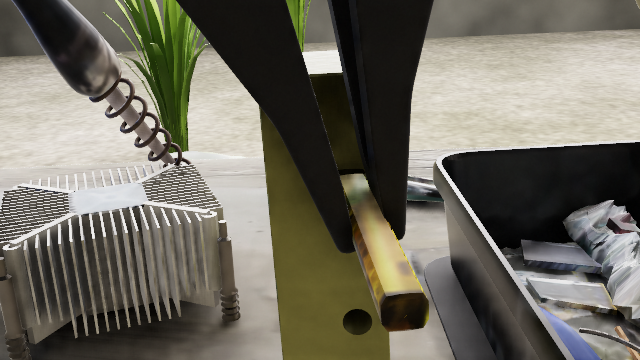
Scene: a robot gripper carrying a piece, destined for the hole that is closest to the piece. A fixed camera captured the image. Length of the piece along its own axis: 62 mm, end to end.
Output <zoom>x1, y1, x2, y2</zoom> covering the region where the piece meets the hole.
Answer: <zoom>290, 150, 390, 250</zoom>
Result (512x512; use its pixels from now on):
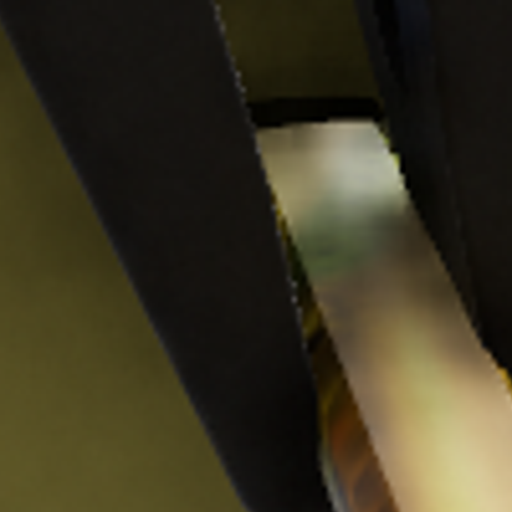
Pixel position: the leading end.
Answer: (312, 183)
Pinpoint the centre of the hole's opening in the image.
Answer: (307, 173)
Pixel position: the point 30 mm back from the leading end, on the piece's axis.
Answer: (419, 433)
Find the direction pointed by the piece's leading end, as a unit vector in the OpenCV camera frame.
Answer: [-0.09, -0.31, 0.95]
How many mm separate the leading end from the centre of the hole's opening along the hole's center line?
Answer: 1.9 mm
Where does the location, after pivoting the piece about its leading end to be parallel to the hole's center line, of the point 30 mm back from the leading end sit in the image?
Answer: (314, 448)
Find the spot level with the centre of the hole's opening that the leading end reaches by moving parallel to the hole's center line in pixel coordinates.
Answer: (312, 169)
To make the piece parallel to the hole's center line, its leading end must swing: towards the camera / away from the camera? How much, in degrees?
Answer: towards, 1 deg
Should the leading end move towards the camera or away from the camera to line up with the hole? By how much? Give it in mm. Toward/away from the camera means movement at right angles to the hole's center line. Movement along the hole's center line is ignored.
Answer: away, 0.2 mm
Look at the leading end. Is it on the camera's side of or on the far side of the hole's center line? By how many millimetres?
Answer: camera's side, 0.2 mm
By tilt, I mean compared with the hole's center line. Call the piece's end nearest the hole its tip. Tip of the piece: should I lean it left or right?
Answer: Right.
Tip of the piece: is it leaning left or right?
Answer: Left.
